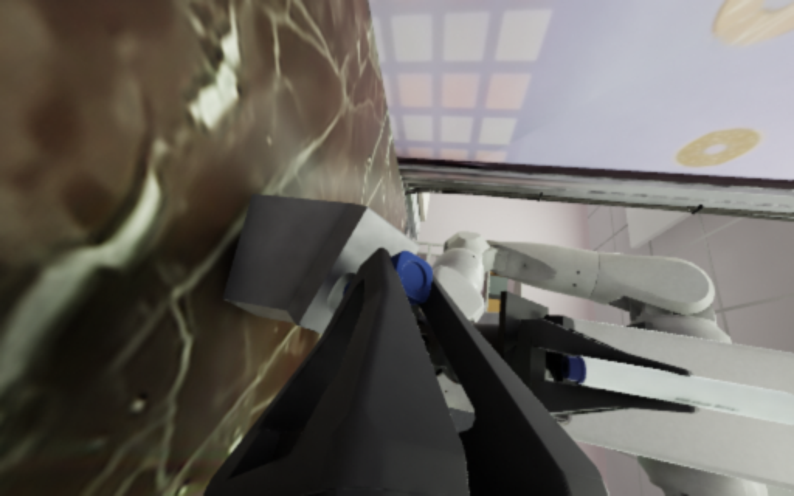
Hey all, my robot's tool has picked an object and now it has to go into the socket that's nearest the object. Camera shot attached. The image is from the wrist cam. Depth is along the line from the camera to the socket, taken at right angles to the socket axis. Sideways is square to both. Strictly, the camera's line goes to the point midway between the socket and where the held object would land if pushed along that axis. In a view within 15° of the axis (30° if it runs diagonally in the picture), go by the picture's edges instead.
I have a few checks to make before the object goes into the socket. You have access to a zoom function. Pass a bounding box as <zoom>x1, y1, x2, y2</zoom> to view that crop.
<zoom>260, 240, 470, 450</zoom>
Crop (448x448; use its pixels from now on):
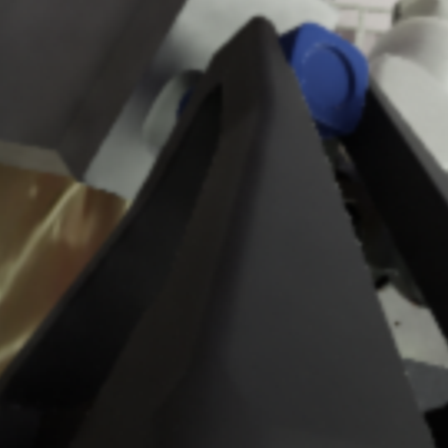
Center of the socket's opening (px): [193, 121]
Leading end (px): [210, 119]
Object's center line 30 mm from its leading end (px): [295, 89]
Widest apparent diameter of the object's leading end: 77 px
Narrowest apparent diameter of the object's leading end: 67 px
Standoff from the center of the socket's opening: 7 mm
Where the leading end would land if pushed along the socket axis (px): [195, 108]
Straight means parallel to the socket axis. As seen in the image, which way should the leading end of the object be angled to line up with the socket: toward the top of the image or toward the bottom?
top
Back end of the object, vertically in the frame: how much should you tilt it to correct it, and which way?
25°, down
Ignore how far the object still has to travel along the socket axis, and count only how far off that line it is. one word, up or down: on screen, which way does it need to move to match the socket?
down
